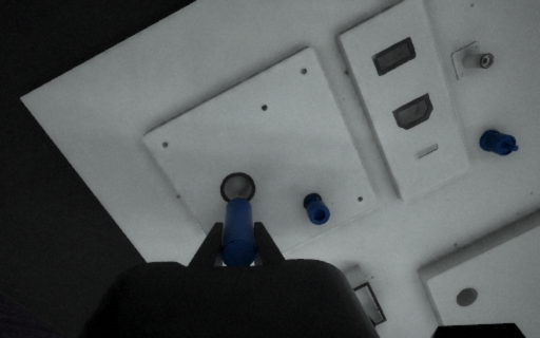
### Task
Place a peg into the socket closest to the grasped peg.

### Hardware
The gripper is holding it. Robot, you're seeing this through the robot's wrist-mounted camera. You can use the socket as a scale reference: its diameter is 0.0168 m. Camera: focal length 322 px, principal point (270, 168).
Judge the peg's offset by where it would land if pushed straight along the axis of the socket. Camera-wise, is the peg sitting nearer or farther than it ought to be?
farther

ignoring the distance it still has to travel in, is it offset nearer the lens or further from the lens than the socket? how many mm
further from the lens, 10.7 mm
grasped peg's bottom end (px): (238, 209)
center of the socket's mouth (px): (237, 189)
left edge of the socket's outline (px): (223, 190)
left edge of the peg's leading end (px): (225, 210)
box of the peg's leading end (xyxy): [225, 197, 251, 221]
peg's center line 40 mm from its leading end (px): (238, 243)
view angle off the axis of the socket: 22°
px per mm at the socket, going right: 1.6
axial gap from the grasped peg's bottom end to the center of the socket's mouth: 6.7 mm
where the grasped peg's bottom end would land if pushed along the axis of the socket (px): (238, 205)
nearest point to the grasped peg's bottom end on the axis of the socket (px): (238, 193)
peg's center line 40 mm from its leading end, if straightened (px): (240, 244)
